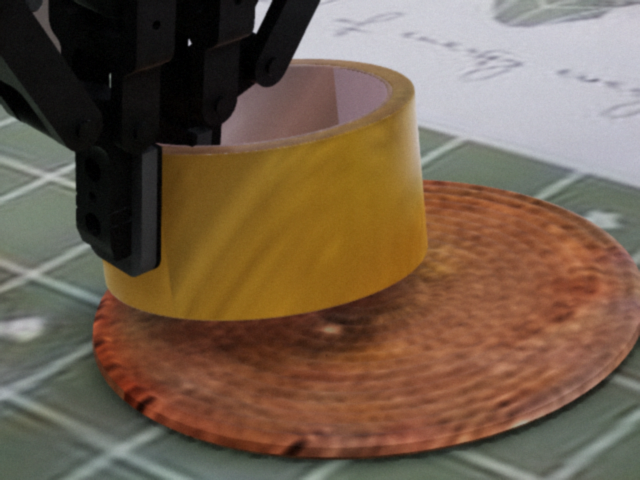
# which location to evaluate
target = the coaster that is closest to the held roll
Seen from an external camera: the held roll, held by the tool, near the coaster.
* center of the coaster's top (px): (365, 293)
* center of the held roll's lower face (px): (266, 259)
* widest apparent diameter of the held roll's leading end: 324 px
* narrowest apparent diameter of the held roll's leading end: 111 px
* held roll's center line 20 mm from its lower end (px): (258, 191)
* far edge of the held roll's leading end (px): (265, 207)
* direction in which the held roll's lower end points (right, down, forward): [0.10, 0.94, 0.34]
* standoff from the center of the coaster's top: 11.5 mm
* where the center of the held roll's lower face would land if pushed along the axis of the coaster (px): (270, 294)
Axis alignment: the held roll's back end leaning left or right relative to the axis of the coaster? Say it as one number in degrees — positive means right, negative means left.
-1
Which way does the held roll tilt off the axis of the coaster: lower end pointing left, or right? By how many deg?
1 deg right
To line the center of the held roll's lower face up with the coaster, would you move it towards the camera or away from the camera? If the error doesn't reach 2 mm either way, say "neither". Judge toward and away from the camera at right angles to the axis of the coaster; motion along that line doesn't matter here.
towards
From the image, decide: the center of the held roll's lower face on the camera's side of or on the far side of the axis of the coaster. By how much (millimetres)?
4.4 mm to the far side
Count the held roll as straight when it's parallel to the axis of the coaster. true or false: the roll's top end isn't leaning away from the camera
false
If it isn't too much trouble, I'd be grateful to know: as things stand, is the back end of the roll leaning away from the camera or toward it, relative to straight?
Away
